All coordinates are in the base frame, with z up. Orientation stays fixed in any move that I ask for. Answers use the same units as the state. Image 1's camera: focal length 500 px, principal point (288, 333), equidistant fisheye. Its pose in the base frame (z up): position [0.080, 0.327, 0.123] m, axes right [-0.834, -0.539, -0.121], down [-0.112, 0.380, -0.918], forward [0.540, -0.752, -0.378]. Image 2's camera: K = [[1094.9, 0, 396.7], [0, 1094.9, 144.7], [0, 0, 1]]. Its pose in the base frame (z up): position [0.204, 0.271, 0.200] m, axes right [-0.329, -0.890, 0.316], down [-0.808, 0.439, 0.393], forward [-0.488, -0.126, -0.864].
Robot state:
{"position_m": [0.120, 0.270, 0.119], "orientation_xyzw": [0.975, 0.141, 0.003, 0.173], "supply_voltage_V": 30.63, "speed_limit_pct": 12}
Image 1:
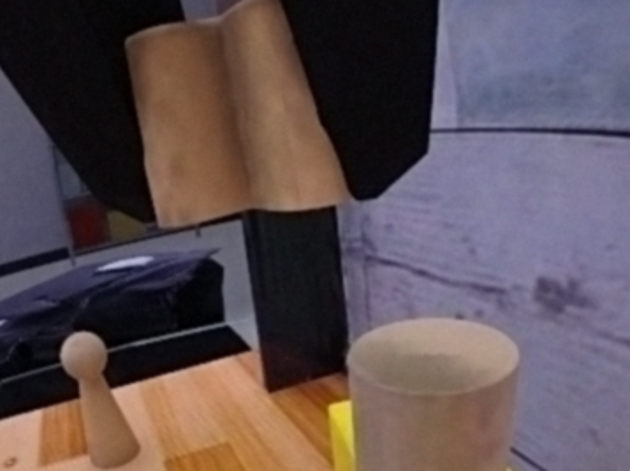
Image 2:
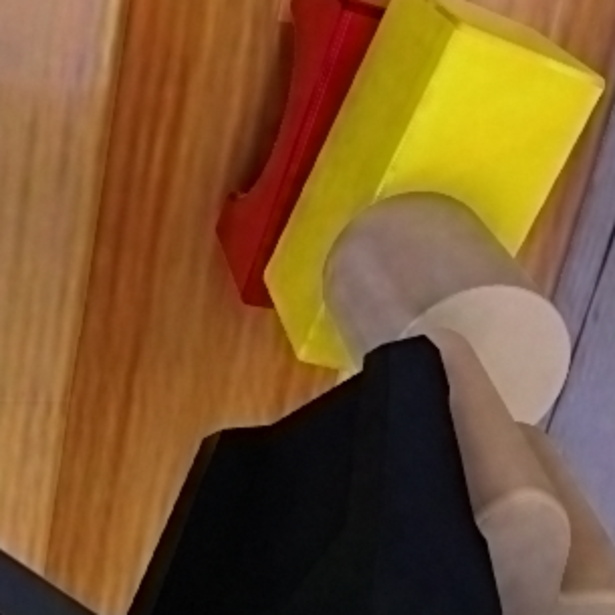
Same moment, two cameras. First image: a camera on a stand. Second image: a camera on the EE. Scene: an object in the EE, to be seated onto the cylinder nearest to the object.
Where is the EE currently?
[0.120, 0.270, 0.119]
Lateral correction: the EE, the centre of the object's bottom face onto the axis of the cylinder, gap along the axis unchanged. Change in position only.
[-0.018, -0.014, 0.000]
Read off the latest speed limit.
12%
